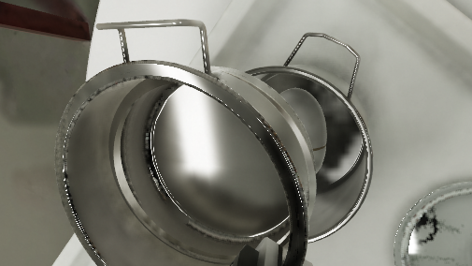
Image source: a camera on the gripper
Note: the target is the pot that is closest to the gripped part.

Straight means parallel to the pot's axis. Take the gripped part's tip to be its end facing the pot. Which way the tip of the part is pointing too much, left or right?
It points too much to the right.
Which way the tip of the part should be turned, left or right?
It should be turned to the left.
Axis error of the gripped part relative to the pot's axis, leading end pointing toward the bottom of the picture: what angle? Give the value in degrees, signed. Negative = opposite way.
-5.9
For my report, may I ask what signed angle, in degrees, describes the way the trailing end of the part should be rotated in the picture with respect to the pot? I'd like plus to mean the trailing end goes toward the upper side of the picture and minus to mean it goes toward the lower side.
+5.9°
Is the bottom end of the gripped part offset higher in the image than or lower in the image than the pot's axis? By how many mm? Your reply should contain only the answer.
10.2 mm higher
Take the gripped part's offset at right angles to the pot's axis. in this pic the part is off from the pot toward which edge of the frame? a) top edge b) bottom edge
a
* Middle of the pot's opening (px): [276, 159]
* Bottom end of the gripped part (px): [224, 158]
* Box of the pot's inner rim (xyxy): [197, 73, 365, 239]
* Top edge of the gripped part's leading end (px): [219, 67]
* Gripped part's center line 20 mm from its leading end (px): [203, 177]
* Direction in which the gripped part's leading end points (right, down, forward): [0.38, -0.30, 0.87]
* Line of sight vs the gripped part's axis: 34.1°
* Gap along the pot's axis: 37.5 mm
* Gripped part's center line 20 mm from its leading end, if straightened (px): [206, 173]
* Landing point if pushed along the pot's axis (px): [249, 138]
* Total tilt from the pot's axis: 7.7°
